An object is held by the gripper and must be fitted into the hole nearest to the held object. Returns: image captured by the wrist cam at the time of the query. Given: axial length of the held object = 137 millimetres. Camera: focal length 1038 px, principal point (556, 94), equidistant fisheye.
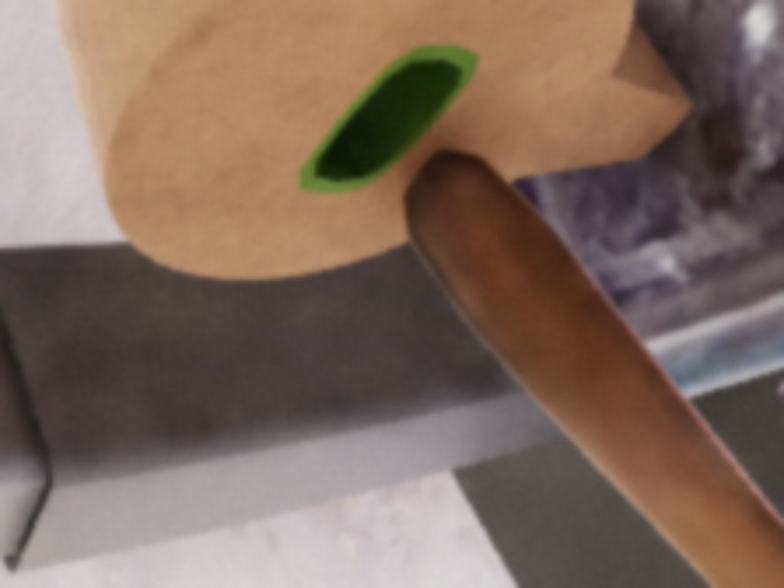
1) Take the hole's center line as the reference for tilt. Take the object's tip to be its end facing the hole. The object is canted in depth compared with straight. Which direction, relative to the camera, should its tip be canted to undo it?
Away from the camera
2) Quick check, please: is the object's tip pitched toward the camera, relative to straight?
Yes
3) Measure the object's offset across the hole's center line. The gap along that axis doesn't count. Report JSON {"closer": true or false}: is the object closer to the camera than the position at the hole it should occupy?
{"closer": false}
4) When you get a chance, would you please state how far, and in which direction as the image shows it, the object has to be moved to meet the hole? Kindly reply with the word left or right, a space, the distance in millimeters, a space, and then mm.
left 1.4 mm
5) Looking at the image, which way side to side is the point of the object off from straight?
Left
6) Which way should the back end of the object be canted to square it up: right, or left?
It should be canted left.
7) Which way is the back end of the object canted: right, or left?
It's canted right.
